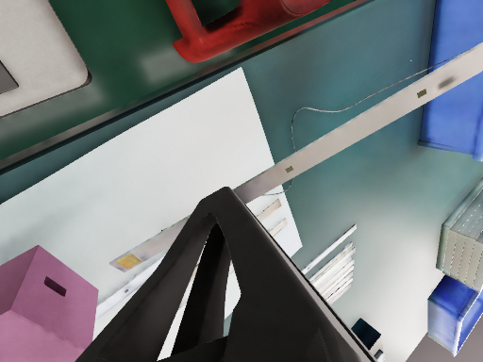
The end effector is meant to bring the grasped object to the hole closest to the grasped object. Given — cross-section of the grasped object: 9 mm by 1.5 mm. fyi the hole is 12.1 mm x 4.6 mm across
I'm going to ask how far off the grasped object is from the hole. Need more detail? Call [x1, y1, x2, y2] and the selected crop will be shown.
[0, 172, 190, 362]
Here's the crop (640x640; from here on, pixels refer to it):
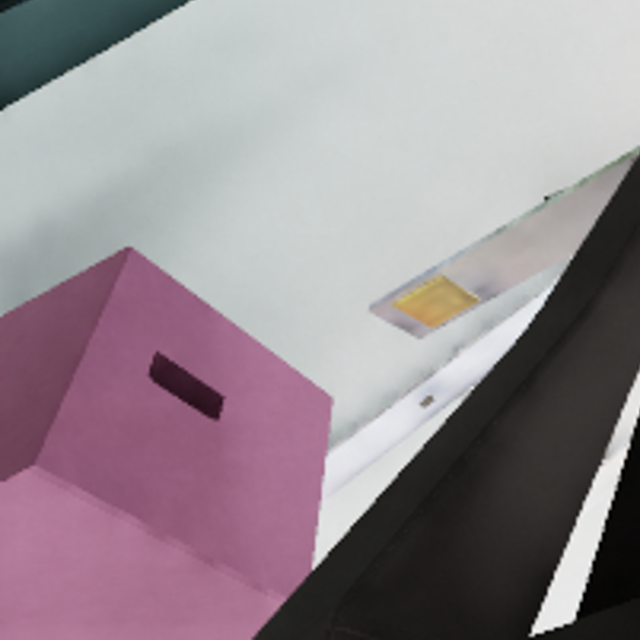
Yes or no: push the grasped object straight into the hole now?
No. Tilt the grasped object's back end 21.1 degrees further from the camera, pivoting on its leading end. Shift the grasped object 6.4 mm toward the top of the picture and 4.8 mm nearer to the camera. Then guide it straight in.
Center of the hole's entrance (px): [187, 387]
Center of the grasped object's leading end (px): [395, 321]
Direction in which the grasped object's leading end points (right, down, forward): [-0.83, 0.49, 0.25]
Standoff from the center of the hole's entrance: 24.4 mm
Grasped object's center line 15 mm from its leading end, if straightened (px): [491, 265]
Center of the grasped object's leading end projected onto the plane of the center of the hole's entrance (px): [232, 416]
